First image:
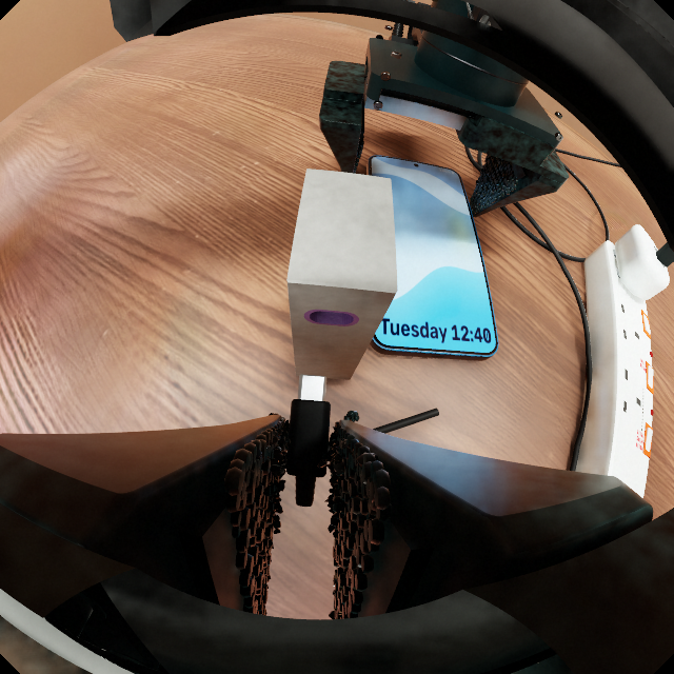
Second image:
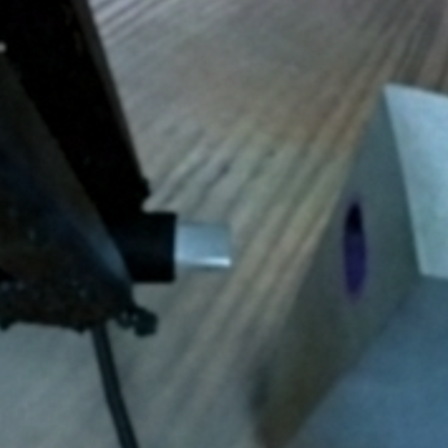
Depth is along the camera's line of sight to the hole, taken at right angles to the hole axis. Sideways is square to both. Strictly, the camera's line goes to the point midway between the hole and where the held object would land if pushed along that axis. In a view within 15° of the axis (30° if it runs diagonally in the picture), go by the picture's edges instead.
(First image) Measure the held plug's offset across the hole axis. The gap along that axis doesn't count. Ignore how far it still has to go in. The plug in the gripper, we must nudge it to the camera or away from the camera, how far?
To the camera, 8.6 mm.
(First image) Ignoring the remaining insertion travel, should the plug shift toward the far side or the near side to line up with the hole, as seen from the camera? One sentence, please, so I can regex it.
It should shift toward the near side.
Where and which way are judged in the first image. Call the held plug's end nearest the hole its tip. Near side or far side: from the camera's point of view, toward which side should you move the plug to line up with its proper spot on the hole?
Near side
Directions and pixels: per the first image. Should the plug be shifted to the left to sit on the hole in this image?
No
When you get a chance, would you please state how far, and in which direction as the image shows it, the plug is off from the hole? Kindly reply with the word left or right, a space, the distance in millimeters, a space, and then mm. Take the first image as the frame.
left 4.1 mm
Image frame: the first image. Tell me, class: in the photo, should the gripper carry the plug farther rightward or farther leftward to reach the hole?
It should carry it farther rightward.
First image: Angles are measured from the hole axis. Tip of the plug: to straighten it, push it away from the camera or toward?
Away
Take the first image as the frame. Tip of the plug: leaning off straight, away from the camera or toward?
Toward
